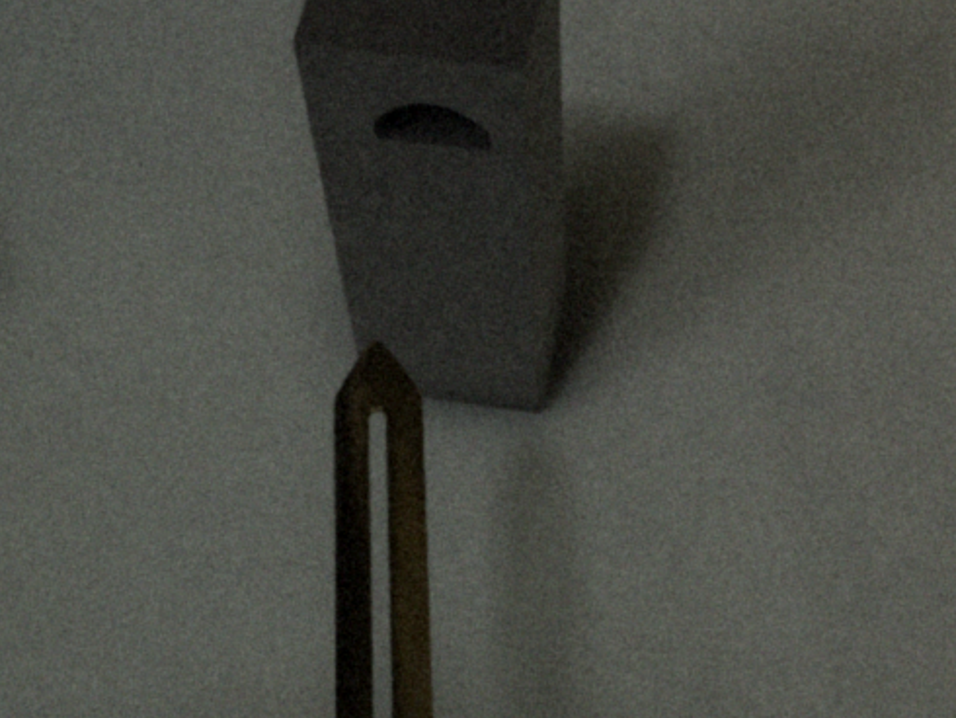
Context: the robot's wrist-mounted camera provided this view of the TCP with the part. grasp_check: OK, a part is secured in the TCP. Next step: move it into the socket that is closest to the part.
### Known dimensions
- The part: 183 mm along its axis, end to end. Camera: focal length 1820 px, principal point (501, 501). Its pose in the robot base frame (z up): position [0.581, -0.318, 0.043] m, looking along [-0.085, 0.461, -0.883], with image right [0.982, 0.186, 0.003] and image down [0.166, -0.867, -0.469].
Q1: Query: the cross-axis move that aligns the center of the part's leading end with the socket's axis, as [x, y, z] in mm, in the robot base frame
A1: [-0.2, 0.0, 0.2]

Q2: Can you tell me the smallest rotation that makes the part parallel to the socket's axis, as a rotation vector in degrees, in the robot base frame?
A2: [0, 0, -13]

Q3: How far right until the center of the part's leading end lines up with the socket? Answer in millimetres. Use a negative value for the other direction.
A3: 0

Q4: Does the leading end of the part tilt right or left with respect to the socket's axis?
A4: left

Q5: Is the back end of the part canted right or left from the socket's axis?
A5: right

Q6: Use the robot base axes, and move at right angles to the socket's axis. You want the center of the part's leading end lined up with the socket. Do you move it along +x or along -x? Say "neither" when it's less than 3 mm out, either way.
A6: neither
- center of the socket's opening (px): (431, 124)
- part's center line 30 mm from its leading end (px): (380, 584)
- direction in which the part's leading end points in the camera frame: [-0.05, -0.89, 0.46]

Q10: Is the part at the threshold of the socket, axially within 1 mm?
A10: no
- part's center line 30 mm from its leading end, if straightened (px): (313, 579)
